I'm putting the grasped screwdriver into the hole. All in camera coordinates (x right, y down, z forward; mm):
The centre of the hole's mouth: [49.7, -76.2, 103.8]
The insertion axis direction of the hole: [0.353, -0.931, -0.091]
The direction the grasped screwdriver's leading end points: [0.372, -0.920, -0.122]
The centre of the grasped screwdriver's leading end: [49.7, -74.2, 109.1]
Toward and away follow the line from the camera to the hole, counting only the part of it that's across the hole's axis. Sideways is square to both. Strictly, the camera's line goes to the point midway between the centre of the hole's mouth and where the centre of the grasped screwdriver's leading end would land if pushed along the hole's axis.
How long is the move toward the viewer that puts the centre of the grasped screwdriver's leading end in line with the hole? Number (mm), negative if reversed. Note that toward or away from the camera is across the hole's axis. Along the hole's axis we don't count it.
+5.2

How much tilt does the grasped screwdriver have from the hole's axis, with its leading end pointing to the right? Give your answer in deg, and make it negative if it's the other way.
+1

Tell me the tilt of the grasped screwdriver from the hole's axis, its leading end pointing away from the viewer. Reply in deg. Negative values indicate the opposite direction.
-2
